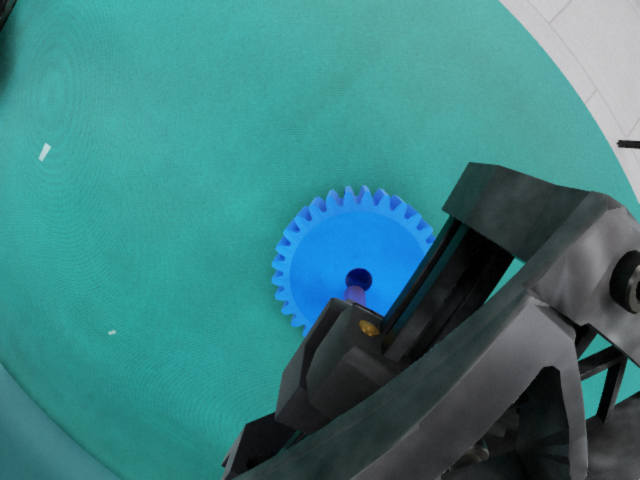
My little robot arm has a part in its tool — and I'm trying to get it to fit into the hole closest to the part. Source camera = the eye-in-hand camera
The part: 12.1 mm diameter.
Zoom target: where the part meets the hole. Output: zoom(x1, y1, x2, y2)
zoom(300, 240, 400, 340)
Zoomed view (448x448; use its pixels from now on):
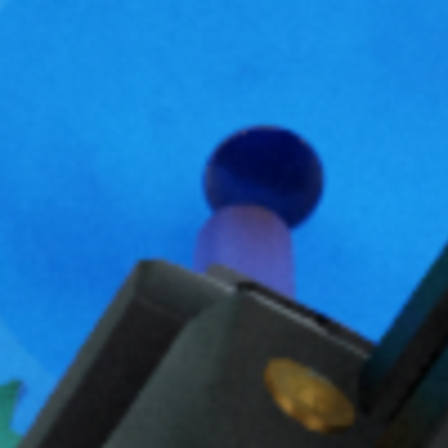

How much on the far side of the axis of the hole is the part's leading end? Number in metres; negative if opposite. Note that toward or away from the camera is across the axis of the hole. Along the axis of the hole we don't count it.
0.0079

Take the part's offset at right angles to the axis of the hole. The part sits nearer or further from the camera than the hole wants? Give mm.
Further, 7.9 mm.
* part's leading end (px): (244, 248)
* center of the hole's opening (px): (263, 182)
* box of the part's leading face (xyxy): [195, 203, 292, 292]
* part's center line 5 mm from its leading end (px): (243, 265)
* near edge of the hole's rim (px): (261, 129)
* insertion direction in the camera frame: [0.08, -0.26, 0.96]
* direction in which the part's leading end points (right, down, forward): [0.11, -0.25, 0.96]
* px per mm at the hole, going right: 8.2
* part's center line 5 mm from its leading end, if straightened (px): (244, 265)
